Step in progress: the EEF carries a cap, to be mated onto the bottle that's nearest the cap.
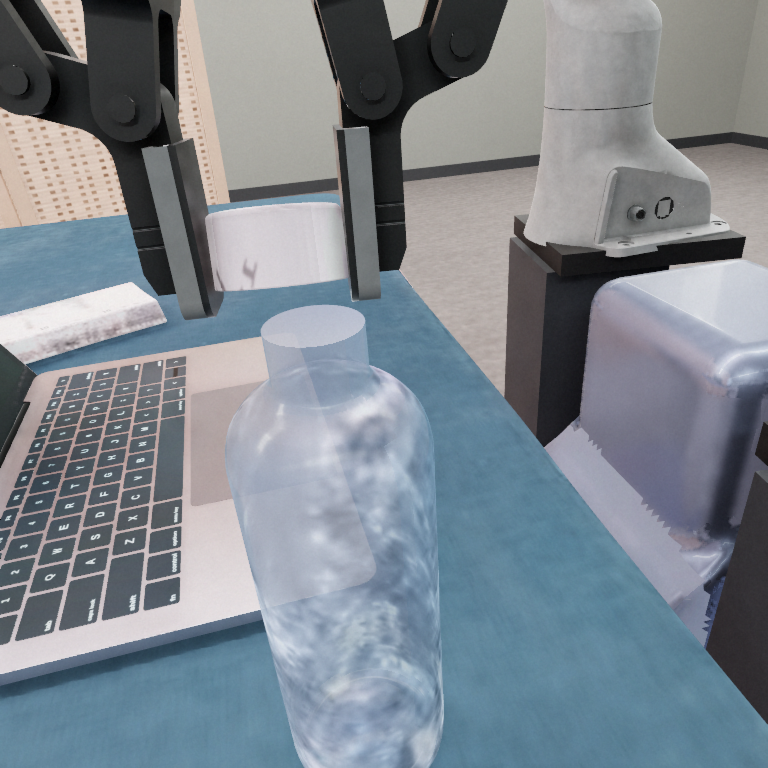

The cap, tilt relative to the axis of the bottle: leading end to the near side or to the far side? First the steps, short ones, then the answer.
If it were straight, the cap would be seen about 71° from end-on
It's seen about 88° from end-on
Its upper end leans 88 - 71 = 17° to the far side, so its leading end points to the near side
Answer: Near side

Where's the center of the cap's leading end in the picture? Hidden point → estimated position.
x=283, y=283

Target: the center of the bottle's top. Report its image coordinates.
x=313, y=324

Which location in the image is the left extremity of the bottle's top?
x=260, y=331

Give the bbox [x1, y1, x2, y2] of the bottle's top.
[261, 304, 364, 347]

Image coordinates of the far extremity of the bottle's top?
x=309, y=305

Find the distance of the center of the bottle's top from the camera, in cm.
15.8 cm

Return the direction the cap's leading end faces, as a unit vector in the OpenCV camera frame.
[0.09, 0.97, 0.21]

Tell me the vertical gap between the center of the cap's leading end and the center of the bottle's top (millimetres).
10.9

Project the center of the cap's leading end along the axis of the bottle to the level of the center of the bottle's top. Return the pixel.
x=289, y=325

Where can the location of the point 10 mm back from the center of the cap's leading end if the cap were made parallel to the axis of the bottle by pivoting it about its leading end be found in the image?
x=277, y=243
